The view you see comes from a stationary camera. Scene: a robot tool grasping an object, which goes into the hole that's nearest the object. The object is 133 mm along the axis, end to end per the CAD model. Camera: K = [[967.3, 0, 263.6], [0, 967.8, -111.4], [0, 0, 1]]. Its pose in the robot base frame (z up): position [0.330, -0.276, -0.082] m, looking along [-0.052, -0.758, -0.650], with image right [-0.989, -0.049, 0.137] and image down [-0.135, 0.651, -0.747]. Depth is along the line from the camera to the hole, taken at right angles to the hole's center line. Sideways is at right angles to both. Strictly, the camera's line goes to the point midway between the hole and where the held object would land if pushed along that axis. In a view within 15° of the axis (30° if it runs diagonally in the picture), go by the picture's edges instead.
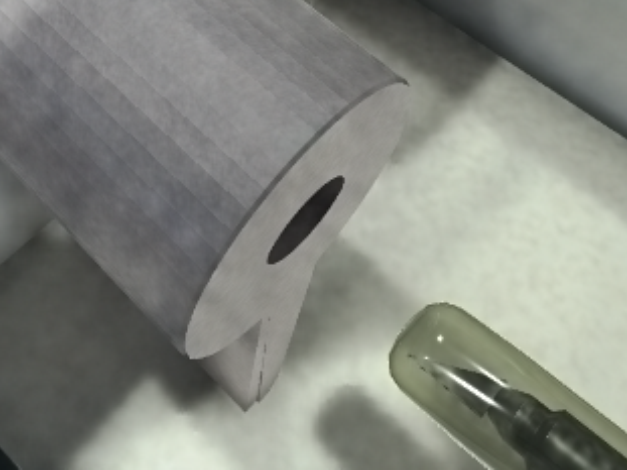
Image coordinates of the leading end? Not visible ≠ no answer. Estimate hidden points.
(406, 327)
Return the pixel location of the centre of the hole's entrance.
(306, 219)
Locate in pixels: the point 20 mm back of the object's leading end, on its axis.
(551, 445)
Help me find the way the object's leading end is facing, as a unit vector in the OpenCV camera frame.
[-0.73, -0.42, 0.53]
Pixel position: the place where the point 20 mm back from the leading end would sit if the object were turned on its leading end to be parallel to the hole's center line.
(545, 454)
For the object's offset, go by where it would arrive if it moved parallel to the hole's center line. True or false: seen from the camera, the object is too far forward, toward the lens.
True
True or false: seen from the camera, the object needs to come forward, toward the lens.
False
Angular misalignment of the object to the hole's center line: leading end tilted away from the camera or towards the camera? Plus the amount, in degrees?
Away, 7 degrees
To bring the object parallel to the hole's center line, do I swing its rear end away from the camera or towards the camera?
Away
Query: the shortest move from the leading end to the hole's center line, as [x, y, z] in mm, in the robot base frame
[-2.3, -2.8, -3.3]
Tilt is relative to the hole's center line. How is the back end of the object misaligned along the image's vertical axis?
Tilted up
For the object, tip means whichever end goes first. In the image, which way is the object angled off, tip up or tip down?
Tip down
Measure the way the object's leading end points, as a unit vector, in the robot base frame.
[0.76, -0.64, -0.13]
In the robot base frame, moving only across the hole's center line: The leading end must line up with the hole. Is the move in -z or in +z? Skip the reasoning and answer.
-z
